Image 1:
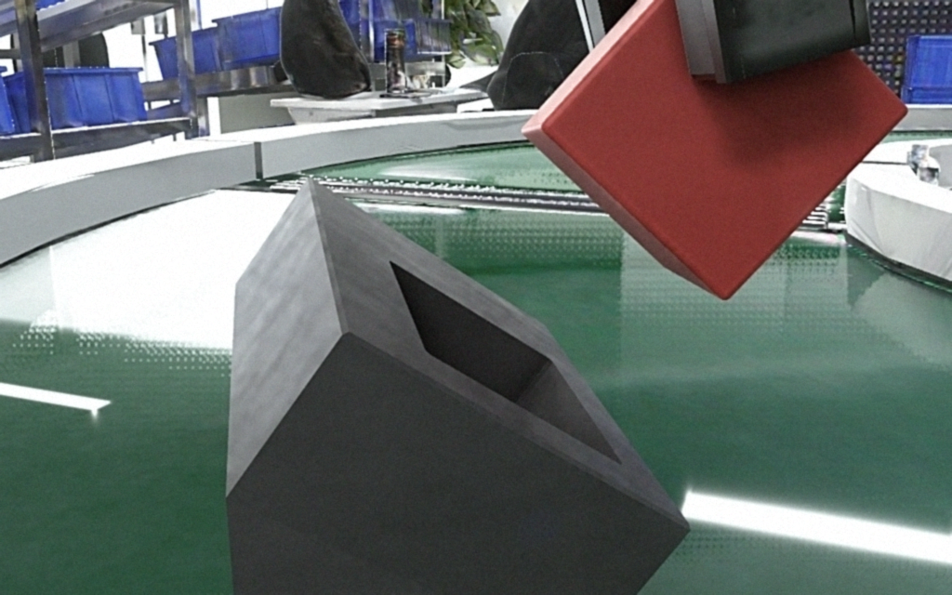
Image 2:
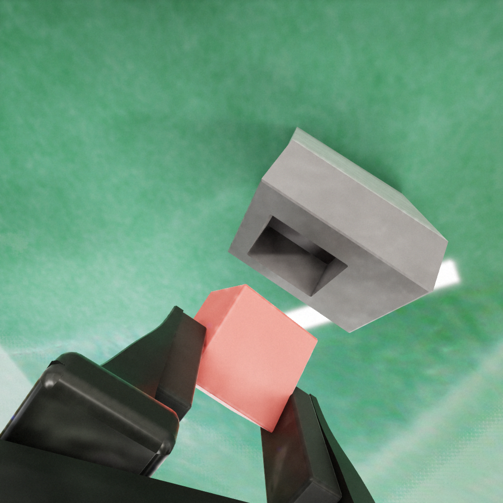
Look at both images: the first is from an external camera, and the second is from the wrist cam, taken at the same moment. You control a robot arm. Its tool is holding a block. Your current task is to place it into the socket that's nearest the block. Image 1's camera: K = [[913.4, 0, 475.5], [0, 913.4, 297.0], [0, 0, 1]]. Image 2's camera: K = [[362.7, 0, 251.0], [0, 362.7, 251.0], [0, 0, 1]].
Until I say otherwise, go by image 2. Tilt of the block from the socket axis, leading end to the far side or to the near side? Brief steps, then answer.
Leading end at (261, 313)
30 mm back along its center line: (220, 383)
If it were straight, that would be at (220, 381)
The difference has a component of 2.4 px to the far side
At about 0.59 px/mm, that's 2.4 / 0.59 = 4.1 mm
Its rear end leans asin(4.1 / 30) = 8° that way, so its leading end points to the near side
Answer: Near side

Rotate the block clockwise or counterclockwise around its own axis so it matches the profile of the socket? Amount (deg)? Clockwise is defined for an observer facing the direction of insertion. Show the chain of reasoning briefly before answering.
Across its leading end, its midline runs from (226, 287) to (293, 337)
Matched to the socket, that would run from (223, 289) to (299, 337)
So it's rolled about 17° clockwise
Answer: Counterclockwise, 17°

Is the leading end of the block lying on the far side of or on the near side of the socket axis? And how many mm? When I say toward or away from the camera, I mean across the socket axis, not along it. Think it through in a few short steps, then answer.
Image 2: leading end at (261, 313), socket at (292, 259)
Image 1: leading end at (611, 208), socket at (499, 356)
Let g be the gap along the axis, d the offset away from image 2's camera, and s the offset to the right in image 2
s ≈ 0.3 mm
In image 2 it looks 24.5 mm out along the axis: 0.84 g + 0.55 d = 24.5
In image 1 it looks 0.1 mm across the axis (right is positive): 0.85 d - 0.53 s = 0.1
Solving: g = 29.0 mm, d = 0.3 mm
Answer: Far side, 0.3 mm

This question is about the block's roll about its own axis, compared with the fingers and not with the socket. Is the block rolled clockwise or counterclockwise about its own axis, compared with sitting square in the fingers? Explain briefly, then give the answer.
Across its leading end, its midline runs from (226, 287) to (293, 337)
Square in the fingers, that would run from (224, 287) to (295, 337)
So it's rolled about 7° clockwise
Answer: Clockwise

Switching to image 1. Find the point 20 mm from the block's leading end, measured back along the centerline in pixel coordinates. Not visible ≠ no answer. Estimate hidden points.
(703, 110)

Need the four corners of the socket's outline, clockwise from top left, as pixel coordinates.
(388, 259), (551, 359), (625, 467), (426, 352)

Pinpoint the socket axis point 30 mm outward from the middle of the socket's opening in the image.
(615, 203)

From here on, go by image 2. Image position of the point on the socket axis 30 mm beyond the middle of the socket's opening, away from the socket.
(259, 314)

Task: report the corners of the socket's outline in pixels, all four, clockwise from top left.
(270, 213), (348, 266), (310, 297), (246, 254)

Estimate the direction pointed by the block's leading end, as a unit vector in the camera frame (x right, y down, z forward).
[0.49, -0.78, 0.39]

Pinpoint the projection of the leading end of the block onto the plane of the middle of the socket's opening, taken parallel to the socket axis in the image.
(292, 260)

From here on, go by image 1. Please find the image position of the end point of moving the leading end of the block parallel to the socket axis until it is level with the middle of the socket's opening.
(499, 356)
